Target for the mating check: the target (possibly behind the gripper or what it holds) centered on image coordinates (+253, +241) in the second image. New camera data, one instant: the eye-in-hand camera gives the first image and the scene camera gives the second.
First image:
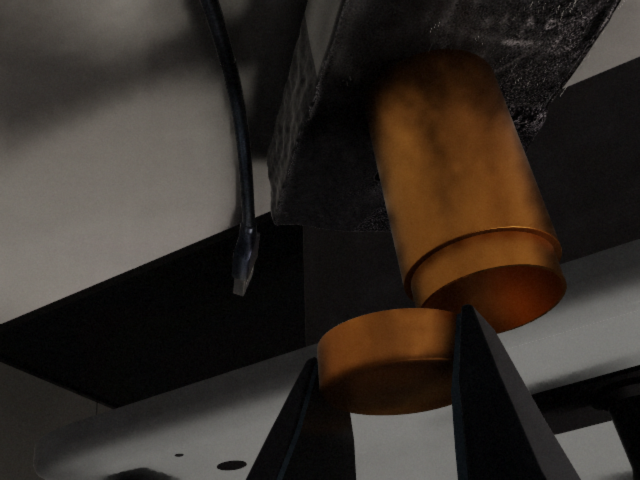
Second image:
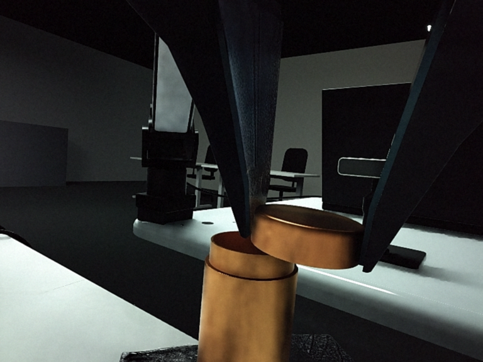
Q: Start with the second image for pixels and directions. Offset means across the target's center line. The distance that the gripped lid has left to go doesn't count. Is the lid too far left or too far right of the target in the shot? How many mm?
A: Right, 16.7 mm

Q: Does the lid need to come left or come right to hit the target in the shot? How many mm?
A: Left, 16.7 mm

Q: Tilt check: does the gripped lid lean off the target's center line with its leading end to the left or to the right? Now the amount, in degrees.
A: left, 4°

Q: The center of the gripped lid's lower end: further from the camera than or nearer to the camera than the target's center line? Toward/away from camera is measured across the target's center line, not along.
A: nearer

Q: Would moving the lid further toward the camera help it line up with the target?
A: No
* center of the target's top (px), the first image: [491, 304]
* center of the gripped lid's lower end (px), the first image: [397, 343]
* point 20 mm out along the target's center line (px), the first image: [519, 397]
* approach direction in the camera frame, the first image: [-0.12, -0.82, 0.56]
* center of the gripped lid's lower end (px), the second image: [303, 247]
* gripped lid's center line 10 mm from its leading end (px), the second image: [309, 216]
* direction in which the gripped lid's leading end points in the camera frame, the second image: [-0.15, 0.98, 0.10]
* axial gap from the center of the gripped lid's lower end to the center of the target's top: 3.2 mm
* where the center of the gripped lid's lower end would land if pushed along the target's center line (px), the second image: [302, 257]
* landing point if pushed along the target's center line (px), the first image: [394, 329]

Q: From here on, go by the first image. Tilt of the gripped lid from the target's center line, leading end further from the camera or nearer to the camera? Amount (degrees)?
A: nearer, 1°

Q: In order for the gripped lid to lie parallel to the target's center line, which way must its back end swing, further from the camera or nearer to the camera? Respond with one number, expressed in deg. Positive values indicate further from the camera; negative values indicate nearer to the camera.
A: -1
